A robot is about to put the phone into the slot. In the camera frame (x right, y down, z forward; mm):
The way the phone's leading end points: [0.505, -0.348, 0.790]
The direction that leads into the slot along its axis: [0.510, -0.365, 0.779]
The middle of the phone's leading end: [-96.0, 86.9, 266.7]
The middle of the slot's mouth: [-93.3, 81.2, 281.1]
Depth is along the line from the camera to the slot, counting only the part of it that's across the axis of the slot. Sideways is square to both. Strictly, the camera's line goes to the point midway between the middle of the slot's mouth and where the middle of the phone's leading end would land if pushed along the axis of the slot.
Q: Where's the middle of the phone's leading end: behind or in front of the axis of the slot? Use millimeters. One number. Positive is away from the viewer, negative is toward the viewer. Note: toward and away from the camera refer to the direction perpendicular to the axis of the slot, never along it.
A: -4.6
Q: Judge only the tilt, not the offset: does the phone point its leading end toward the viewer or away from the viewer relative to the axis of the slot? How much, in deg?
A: 1 deg away
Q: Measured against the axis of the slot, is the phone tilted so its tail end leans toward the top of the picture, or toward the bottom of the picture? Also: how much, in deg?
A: 1 deg up
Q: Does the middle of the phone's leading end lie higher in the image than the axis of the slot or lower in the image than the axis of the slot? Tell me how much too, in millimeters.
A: 3.3 mm lower
